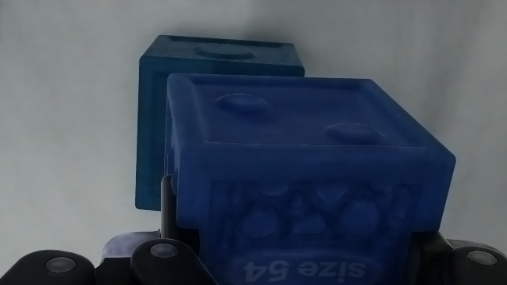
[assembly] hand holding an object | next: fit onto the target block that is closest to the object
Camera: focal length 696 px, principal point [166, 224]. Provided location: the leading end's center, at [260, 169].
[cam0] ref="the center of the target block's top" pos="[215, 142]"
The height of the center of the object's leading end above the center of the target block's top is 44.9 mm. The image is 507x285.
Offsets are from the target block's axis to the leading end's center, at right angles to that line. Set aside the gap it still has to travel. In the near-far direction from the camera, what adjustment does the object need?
Move it farther from the camera.

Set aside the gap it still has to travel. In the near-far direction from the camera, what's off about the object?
It's too near the camera.

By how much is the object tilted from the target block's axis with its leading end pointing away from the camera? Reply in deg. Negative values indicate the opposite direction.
-6.2

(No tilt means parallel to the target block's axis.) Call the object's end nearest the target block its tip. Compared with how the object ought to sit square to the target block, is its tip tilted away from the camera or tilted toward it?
Toward it

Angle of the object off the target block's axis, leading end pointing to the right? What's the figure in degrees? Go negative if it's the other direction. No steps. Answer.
-6.8
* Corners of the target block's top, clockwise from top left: [138, 56], [305, 66], [287, 223], [134, 212]
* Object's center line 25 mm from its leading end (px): [276, 211]
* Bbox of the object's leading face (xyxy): [160, 71, 373, 254]
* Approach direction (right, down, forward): [0.09, -0.38, 0.92]
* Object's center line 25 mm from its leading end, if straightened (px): [264, 201]
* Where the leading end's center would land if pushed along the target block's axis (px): [256, 128]
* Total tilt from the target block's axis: 9.2°
